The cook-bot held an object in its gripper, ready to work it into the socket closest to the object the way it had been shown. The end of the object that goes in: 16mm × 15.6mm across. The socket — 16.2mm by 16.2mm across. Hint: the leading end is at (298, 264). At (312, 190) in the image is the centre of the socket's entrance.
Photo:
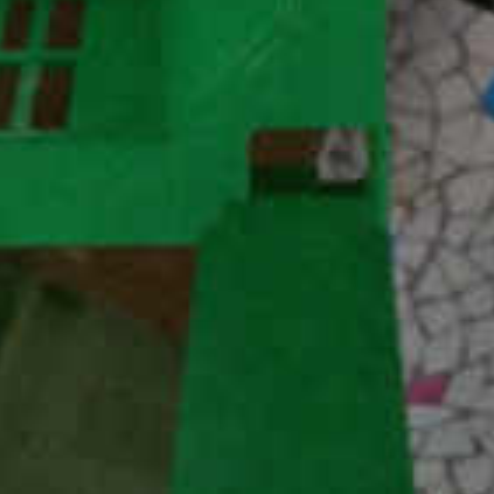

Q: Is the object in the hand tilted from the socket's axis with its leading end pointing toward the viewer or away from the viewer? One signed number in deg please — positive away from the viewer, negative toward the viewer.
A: 0
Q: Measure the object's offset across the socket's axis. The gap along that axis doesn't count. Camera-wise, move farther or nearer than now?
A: Farther
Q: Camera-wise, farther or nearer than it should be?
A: Nearer
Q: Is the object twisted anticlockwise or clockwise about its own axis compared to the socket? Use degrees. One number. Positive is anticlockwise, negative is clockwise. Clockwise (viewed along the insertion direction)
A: 1
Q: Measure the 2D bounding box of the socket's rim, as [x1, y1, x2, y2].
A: [246, 127, 379, 252]
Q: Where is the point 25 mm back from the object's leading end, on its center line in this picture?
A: (297, 364)
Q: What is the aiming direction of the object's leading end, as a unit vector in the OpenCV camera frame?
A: [0.02, -0.46, 0.89]
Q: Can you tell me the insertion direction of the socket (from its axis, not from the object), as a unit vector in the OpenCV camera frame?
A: [0.01, -0.45, 0.89]
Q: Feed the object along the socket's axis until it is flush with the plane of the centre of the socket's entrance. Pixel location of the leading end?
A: (293, 156)
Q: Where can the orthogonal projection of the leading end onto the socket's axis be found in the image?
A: (320, 302)
